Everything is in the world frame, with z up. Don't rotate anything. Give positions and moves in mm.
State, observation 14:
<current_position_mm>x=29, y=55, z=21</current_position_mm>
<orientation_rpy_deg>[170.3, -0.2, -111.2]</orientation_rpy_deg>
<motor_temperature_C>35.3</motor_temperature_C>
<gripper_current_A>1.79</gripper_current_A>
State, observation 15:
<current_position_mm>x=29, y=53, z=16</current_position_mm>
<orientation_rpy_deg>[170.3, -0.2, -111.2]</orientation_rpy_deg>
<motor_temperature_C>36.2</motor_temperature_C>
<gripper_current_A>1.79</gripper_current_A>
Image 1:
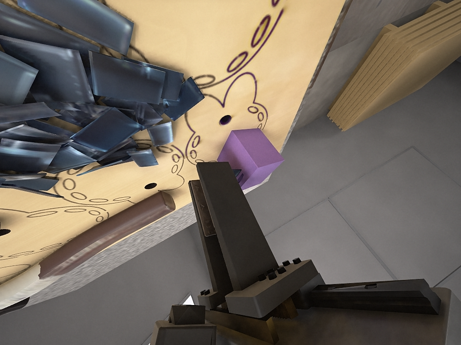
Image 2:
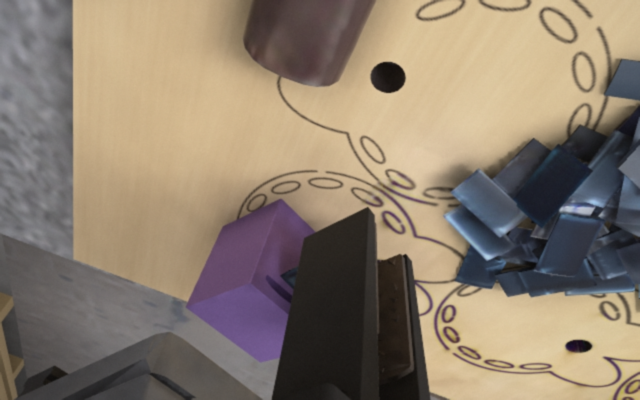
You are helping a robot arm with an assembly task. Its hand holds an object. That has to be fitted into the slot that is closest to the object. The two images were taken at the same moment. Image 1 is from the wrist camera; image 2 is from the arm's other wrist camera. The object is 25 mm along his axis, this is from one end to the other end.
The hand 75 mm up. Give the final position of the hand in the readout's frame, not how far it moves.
x=29, y=53, z=91
